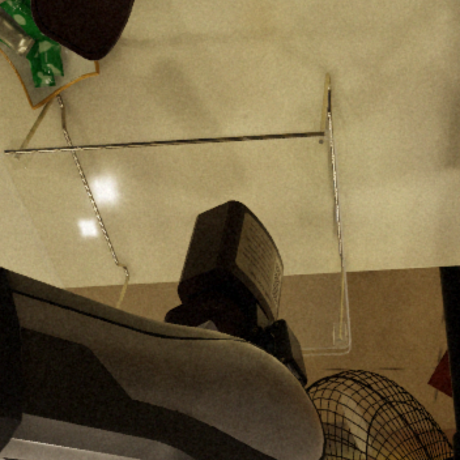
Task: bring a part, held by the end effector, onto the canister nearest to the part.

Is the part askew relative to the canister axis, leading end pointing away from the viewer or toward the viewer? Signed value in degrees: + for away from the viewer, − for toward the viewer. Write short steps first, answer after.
Leading end at (220, 349)
10 mm back along its center line: (219, 355)
If it were straight, that would be at (219, 357)
The difference has a component of 2.2 px toward the viewer
At about 0.86 px/mm, that's 2.2 / 0.86 = 2.6 mm
Its rear end leans asin(2.6 / 10) = 15° that way, so its leading end points away from the viewer
So: +15
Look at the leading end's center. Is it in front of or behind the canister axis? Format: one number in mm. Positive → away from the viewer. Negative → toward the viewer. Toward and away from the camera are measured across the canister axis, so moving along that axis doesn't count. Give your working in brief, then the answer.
Leading end at (220, 349), canister at (227, 314)
Gap along the axis ≈ 43.3 mm
Pushed straight on, it lands at (227, 314)
Its miss has a component of 0.2 px toward the viewer
Scale that way ≈ 0.86 px/mm
Offset = 0.2 / 0.86 = 0.2 mm
So: -0.2
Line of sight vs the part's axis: 30 degrees
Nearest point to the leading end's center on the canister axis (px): (220, 349)
